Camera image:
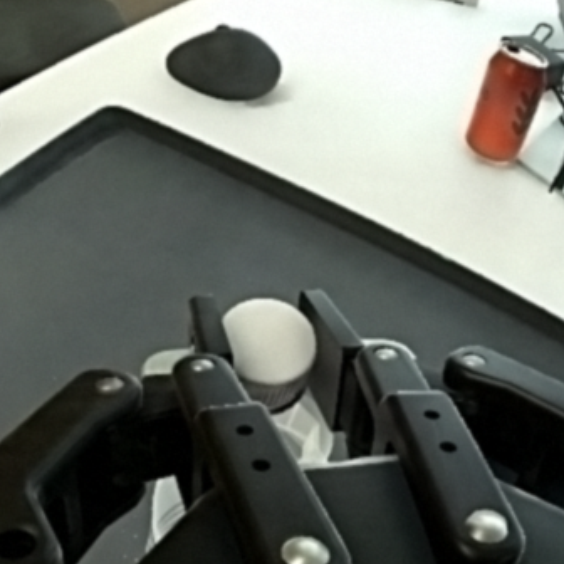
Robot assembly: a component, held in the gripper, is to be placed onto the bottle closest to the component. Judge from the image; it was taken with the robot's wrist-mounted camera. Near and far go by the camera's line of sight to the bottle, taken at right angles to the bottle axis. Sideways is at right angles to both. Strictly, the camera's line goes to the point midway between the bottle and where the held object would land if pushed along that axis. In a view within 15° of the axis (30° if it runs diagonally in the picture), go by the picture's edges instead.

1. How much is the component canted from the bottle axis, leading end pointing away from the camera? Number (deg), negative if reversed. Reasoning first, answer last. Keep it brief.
Leading end at x=258, y=370
10 mm back along its center line: x=264, y=352
If it were straight, that would be at x=265, y=348
The difference has a component of 4.1 px toward the camera
At about 3.03 px/mm, that's 4.1 / 3.03 = 1.4 mm
Its top leans asin(1.4 / 10) = 8° that way, so its leading end points away from the camera
Answer: 8
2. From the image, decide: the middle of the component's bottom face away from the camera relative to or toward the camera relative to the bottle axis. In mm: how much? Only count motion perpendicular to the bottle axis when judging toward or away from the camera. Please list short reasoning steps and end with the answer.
Leading end at x=258, y=370, bottle at x=282, y=432
Gap along the axis ≈ 4.9 mm
Pushed straight on, it lands at x=255, y=381
Its miss has a component of 38.7 px away from the camera
Scale that way ≈ 3.07 px/mm
Offset = 38.7 / 3.07 = 12.6 mm
Answer: away, 12.6 mm
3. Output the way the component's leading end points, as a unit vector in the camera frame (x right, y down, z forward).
[0.01, 0.60, 0.80]
